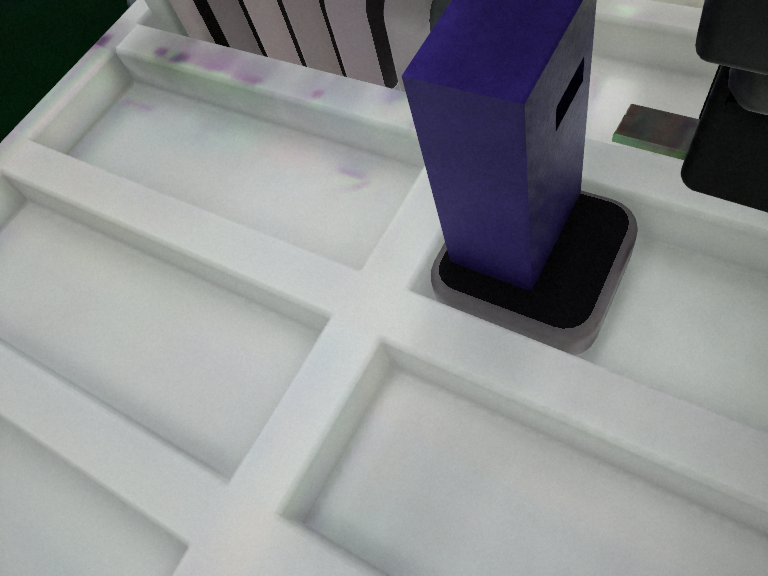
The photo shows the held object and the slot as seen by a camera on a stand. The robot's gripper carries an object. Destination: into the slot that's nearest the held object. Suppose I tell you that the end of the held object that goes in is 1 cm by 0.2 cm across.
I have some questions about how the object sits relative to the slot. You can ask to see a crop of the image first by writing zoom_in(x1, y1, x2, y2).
zoom_in(500, 0, 760, 260)
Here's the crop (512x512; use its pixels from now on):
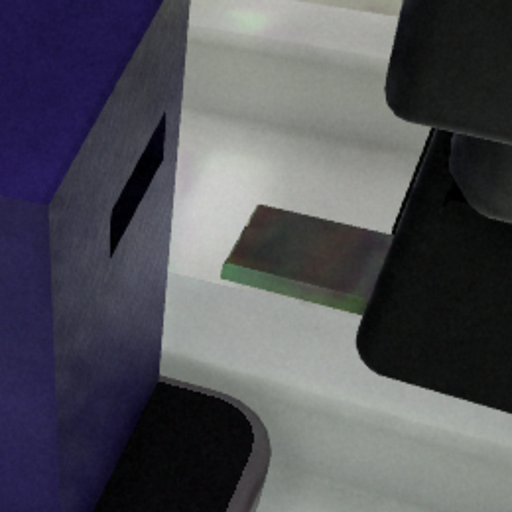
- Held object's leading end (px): (238, 239)
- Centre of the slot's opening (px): (137, 184)
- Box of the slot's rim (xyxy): [109, 108, 166, 260]
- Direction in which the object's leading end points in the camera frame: [-0.84, -0.36, 0.41]
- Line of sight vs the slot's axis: 76 deg
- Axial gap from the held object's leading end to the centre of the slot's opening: 11.7 mm
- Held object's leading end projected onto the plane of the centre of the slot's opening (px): (129, 214)
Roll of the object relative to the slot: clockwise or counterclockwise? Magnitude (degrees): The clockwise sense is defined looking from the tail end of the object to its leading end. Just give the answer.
Clockwise, 7 deg
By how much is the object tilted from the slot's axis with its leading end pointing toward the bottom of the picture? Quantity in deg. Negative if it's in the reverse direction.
-1
